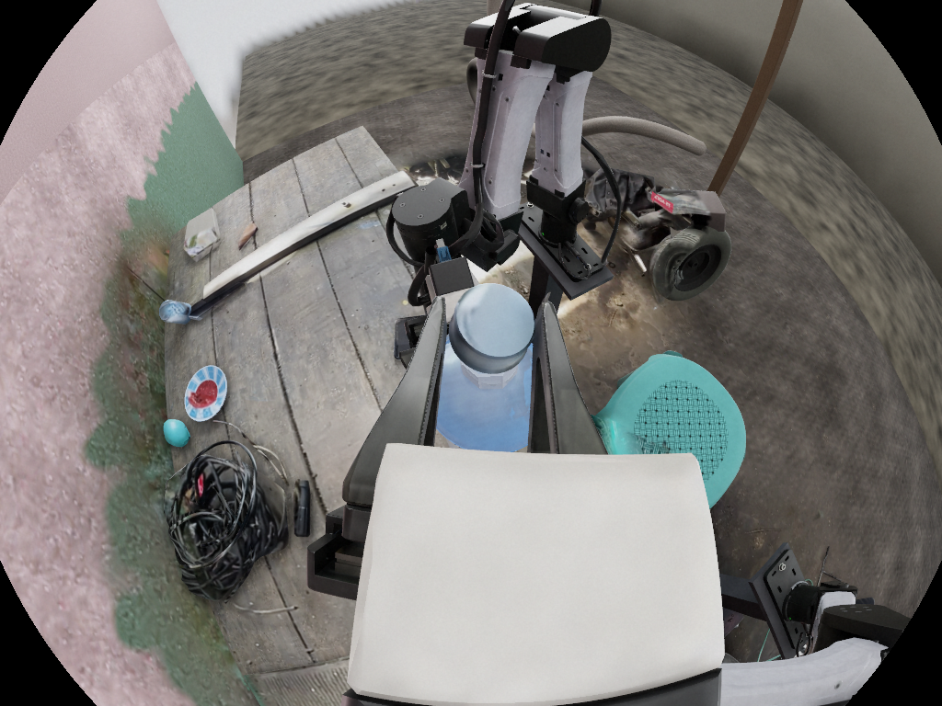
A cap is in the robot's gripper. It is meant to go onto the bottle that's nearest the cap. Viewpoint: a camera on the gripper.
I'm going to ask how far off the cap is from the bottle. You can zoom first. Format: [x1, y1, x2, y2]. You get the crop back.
[400, 270, 530, 400]
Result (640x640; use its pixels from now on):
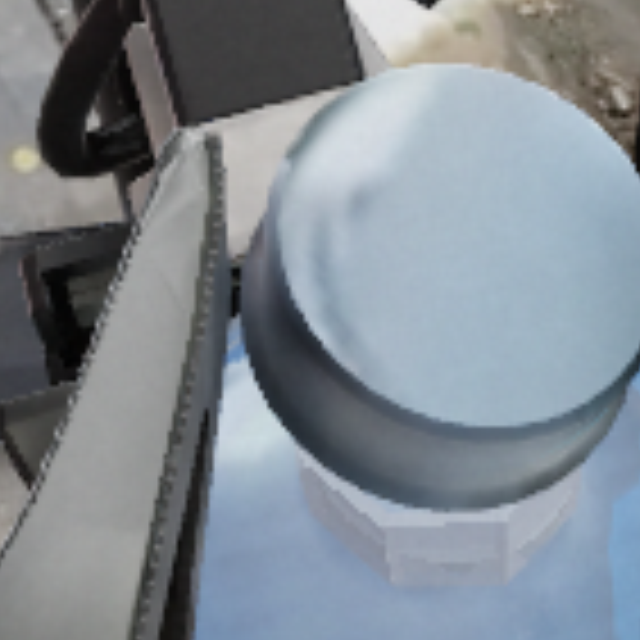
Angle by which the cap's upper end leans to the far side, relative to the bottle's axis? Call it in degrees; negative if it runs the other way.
-10
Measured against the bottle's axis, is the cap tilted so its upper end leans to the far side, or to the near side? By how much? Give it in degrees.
10° to the near side
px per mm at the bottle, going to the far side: 9.9
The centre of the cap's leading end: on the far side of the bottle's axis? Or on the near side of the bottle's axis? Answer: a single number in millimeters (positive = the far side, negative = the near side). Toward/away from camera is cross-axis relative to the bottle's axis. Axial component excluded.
0
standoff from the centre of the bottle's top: 13 mm
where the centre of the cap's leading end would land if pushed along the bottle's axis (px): [442, 387]
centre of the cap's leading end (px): [438, 320]
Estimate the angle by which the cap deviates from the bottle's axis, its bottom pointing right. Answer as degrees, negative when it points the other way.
-12
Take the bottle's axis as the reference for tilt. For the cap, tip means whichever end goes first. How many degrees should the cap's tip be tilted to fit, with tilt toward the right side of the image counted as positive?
12°
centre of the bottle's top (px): [438, 388]
